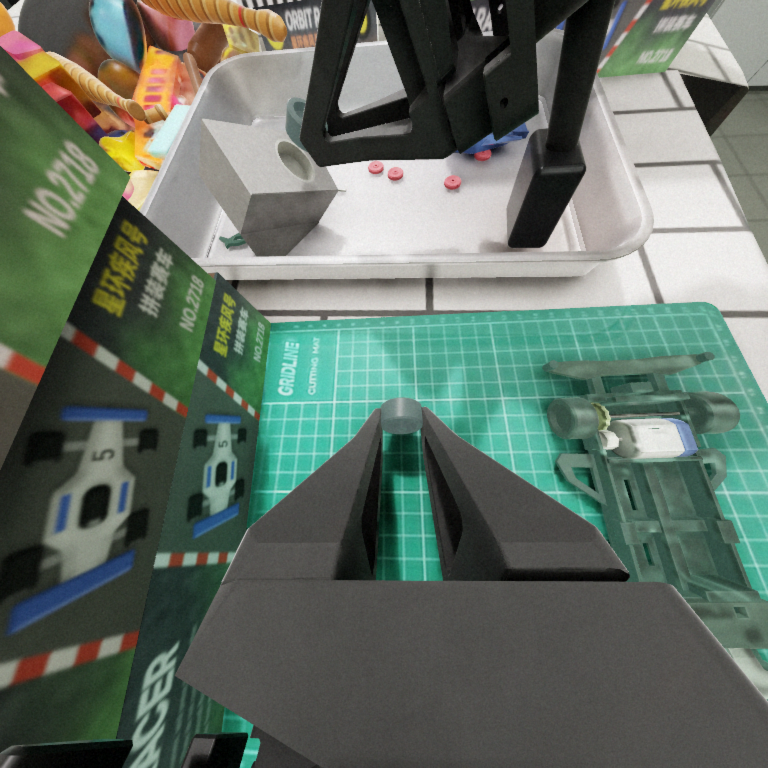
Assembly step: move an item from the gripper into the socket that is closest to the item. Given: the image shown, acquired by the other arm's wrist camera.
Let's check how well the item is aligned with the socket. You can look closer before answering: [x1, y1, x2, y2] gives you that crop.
[250, 100, 370, 220]
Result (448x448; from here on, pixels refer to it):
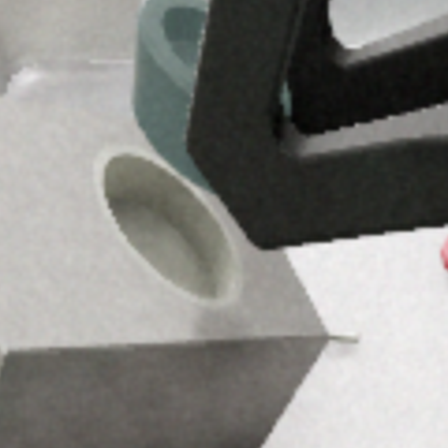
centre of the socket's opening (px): [172, 228]
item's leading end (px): [206, 145]
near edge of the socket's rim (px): [155, 270]
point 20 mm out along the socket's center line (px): [221, 107]
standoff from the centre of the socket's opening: 14.2 mm
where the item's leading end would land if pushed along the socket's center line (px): [172, 228]

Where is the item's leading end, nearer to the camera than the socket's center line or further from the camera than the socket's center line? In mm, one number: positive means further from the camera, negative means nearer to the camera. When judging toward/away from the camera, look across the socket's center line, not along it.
0.0

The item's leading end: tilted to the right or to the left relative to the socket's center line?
right

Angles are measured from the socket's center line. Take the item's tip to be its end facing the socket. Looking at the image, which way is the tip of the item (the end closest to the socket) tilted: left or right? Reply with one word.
right

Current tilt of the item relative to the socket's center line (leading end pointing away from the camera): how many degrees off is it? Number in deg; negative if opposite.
-1
